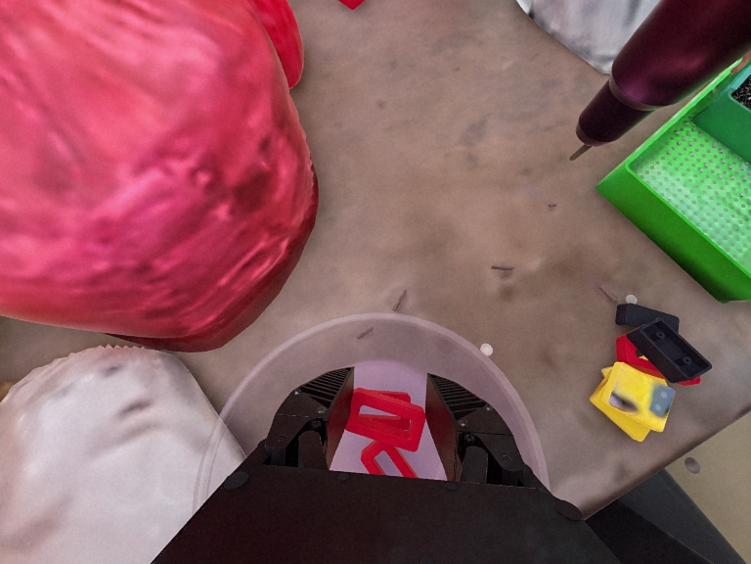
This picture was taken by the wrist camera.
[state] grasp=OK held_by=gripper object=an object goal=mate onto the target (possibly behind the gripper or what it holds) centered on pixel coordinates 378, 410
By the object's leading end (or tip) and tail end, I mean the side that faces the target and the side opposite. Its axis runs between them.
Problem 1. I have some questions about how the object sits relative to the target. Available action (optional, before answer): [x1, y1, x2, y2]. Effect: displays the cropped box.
[310, 340, 460, 490]
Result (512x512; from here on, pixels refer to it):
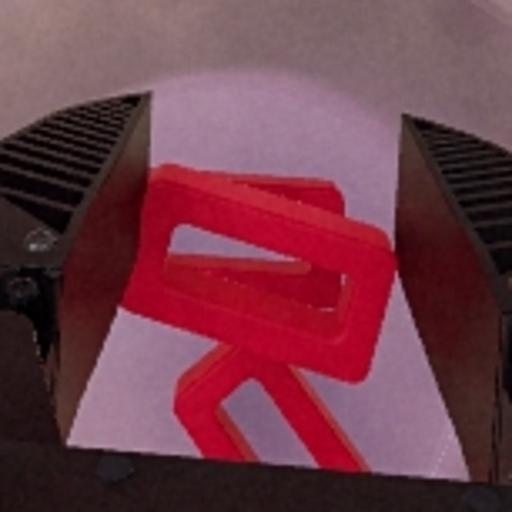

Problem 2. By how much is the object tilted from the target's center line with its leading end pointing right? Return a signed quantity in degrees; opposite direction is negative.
2

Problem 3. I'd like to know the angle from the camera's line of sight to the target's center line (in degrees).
14

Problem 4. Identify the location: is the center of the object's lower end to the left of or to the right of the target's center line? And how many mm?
4 mm right

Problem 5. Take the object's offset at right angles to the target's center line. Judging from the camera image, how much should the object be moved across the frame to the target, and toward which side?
4 mm toward the left

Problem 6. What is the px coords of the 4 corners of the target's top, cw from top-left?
(129, 173), (346, 188), (342, 313), (119, 297)

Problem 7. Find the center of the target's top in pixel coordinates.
(234, 242)

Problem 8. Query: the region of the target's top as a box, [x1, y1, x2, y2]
[119, 173, 346, 313]

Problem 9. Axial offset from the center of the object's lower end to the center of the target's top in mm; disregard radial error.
Hard to tell when looking along the axis: probably 8 to 30 mm. A look from the side would help.

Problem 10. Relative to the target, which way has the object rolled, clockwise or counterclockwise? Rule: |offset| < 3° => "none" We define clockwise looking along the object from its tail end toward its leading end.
Clockwise

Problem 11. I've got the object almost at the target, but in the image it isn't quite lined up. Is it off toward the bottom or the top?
top

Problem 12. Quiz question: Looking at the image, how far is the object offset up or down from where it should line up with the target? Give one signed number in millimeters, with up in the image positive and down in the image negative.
+3 mm

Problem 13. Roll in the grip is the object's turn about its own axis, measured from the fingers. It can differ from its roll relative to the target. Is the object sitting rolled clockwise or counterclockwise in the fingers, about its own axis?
Clockwise

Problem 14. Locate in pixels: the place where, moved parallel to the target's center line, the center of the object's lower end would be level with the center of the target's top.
(253, 226)

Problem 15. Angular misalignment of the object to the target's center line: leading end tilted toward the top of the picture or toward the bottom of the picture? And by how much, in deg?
7° up

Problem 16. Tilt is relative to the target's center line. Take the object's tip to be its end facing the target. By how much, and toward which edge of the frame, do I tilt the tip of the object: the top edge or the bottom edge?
7° toward the bottom edge
